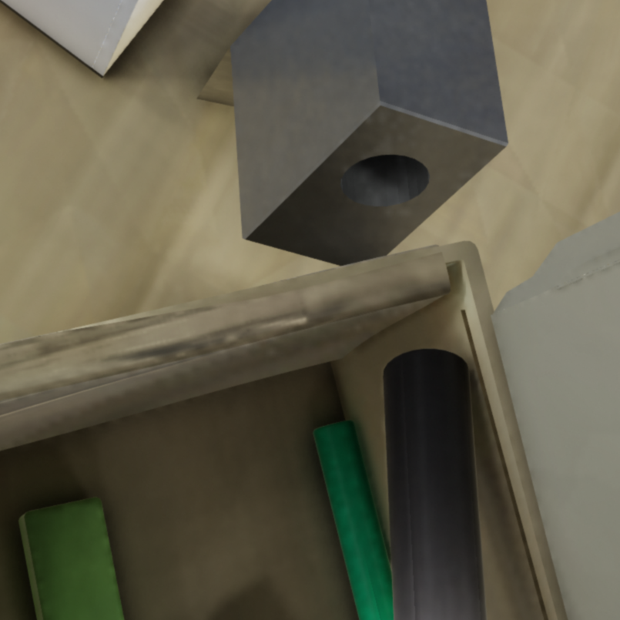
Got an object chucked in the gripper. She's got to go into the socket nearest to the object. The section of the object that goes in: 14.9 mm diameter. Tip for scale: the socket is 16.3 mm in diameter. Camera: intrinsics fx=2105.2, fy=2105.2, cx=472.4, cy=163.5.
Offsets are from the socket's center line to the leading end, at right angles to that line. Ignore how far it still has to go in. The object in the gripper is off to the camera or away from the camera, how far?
Away from the camera, 2 mm.

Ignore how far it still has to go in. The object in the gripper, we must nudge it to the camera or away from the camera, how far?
To the camera, 2 mm.

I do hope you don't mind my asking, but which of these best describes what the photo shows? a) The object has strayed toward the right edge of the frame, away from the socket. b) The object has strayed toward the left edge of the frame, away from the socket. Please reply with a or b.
a

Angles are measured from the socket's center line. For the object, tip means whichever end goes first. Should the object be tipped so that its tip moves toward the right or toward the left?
Its tip should move toward the left.

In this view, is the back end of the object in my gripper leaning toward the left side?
Yes

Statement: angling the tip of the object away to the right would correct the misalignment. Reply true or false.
false
